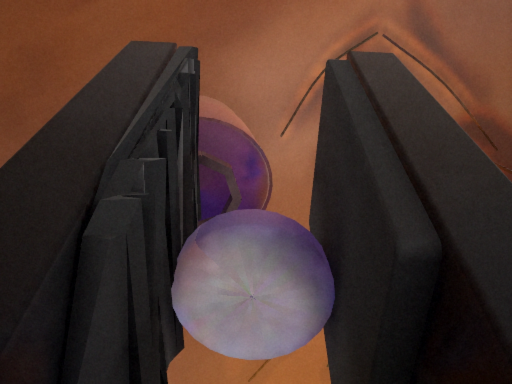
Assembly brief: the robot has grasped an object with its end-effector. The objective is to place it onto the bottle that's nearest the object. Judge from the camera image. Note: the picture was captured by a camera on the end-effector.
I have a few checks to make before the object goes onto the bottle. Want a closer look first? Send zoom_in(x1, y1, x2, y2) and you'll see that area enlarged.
zoom_in(120, 134, 370, 384)
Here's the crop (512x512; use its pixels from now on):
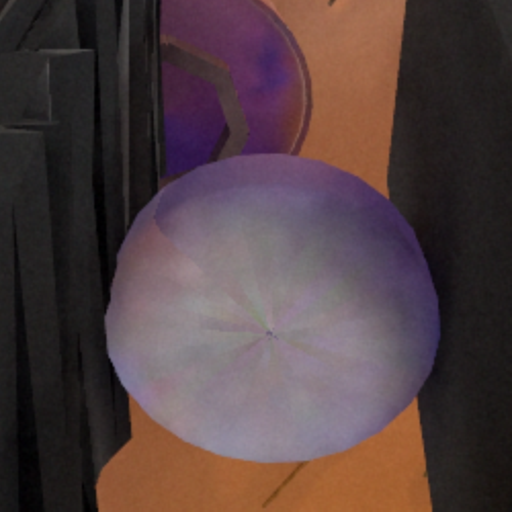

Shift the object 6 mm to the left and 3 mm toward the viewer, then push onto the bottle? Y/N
No. Tilt the object's rear end 6.0° to the right and 2.8° away from the viewer, pivoting on its leading end. Then make that move, and push it straight on.
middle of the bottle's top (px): (161,129)
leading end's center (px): (272,280)
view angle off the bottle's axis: 15.8°
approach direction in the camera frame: [-0.11, -0.26, 0.96]
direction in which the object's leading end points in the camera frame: [0.00, -0.23, 0.97]
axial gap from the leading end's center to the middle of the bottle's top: 23 mm
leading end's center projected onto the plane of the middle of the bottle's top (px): (242,161)
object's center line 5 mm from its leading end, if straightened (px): (282,317)
